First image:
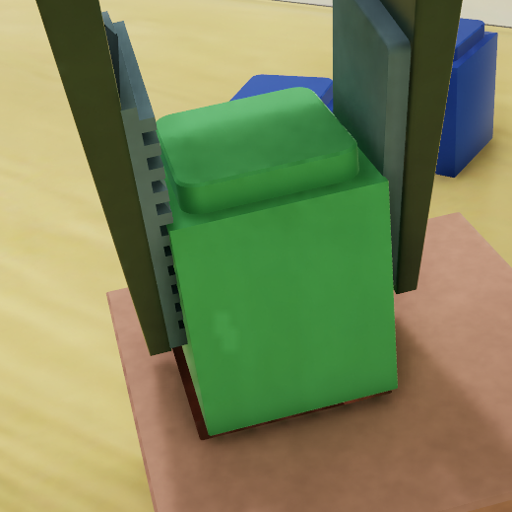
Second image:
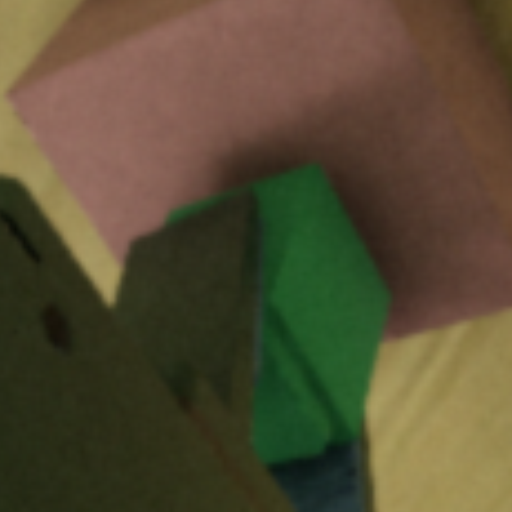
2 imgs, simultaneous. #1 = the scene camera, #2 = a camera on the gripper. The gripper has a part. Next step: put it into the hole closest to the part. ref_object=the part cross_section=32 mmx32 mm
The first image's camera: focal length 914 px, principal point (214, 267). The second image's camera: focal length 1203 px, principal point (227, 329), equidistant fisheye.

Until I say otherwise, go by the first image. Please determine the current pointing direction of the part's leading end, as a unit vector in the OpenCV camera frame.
[0.14, 0.83, 0.54]
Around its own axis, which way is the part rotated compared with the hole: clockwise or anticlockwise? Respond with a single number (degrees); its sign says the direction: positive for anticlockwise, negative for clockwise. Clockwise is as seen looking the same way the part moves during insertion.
-1
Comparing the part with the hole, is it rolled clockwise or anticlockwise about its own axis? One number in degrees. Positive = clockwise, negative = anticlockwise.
+1
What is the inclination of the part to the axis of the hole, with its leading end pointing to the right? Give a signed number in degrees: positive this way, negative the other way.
+1
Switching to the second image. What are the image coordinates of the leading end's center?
(281, 253)
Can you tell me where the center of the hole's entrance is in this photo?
(279, 257)
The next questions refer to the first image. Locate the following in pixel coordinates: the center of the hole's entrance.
(270, 356)
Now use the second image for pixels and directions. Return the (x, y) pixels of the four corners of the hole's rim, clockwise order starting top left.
(165, 215), (316, 162), (393, 300), (247, 341)
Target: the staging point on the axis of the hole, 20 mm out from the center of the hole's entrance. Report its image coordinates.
(256, 322)
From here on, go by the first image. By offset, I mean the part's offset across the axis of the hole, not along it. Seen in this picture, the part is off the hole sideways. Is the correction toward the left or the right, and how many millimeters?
Toward the left, 1 mm
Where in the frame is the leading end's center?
(279, 355)
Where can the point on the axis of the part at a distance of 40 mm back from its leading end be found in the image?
(251, 150)
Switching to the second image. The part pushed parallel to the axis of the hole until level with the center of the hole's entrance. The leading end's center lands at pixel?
(281, 250)
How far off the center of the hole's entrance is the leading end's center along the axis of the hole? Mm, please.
1 mm
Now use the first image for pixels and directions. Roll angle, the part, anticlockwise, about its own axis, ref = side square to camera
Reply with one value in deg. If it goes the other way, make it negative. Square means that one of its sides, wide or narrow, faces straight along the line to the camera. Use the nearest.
+11
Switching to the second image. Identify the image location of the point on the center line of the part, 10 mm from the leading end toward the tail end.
(269, 285)
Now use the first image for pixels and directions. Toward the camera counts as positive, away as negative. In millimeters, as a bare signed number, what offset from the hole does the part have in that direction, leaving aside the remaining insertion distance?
1
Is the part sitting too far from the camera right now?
No
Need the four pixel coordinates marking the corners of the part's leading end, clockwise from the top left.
(175, 325), (336, 286), (398, 389), (209, 437)
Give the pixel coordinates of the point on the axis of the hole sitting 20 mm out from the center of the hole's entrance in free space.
(260, 262)
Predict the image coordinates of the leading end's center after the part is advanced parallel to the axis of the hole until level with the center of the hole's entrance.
(279, 358)
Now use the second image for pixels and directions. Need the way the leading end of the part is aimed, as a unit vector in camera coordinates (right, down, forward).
[0.25, -0.64, 0.72]
